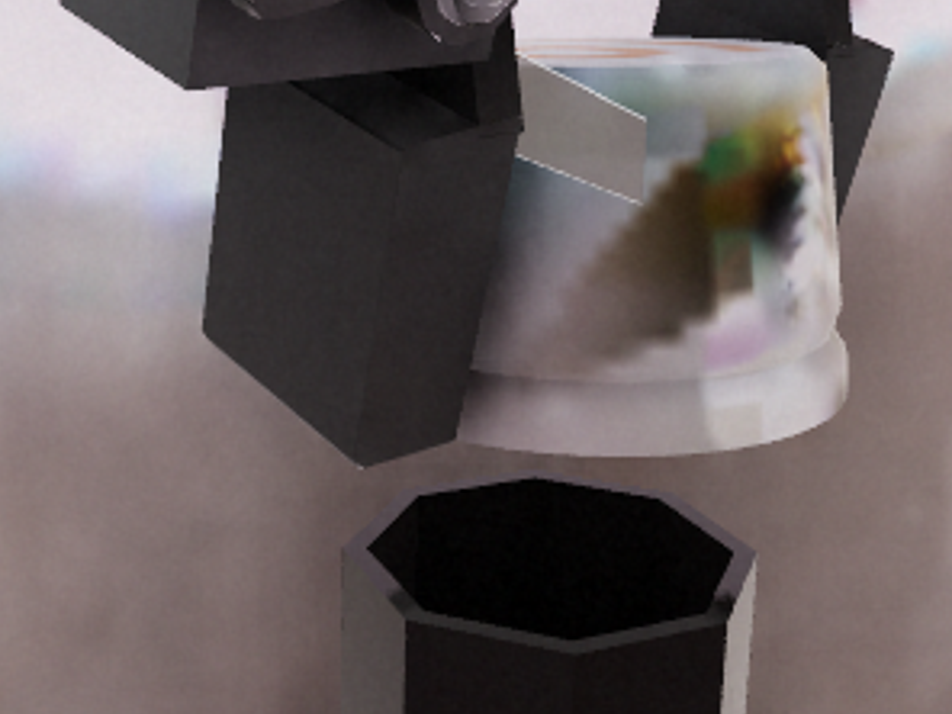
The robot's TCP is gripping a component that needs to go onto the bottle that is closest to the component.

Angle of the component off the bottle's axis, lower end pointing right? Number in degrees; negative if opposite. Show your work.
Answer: Lower end at (591,380)
20 mm back along its center line: (588,67)
If it were straight, that would be at (606,69)
The difference has a component of 18.4 px left
At about 16.38 px/mm, that's 18.4 / 16.38 = 1.1 mm
Its tail end leans asin(1.1 / 20) = 3° that way, so its lower end points right
Answer: 3

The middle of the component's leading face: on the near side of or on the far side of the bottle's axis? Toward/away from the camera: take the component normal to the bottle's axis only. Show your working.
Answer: Lower end at (591,380), bottle at (553,549)
Gap along the axis ≈ 10.5 mm
Pushed straight on, it lands at (584,534)
Its miss has a component of 17.3 px to the far side
Scale that way ≈ 6.6 px/mm
Offset = 17.3 / 6.6 = 2.6 mm
Answer: far side

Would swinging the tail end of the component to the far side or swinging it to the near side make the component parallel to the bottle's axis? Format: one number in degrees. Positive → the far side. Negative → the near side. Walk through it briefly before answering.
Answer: Lower end at (591,380)
20 mm back along its center line: (588,67)
If it were straight, that would be at (606,69)
The difference has a component of 2.5 px to the far side
At about 2.35 px/mm, that's 2.5 / 2.35 = 1.1 mm
Its tail end leans asin(1.1 / 20) = 3° that way, so its lower end points to the near side
Answer: -3

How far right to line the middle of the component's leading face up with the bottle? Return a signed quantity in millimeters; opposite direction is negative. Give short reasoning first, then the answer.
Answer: Lower end at (591,380), bottle at (553,549)
Gap along the axis ≈ 10.5 mm
Pushed straight on, it lands at (584,534)
Its miss has a component of 30.6 px right
Scale that way ≈ 15.57 px/mm
Offset = 30.6 / 15.57 = 2.0 mm
Answer: -2.0

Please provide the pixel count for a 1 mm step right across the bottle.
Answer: 15.7

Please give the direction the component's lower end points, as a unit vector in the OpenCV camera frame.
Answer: [0.03, 0.99, 0.17]

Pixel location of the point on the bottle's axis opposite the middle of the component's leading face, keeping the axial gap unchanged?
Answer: (560,392)

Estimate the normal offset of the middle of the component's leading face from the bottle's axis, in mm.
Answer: 3.3
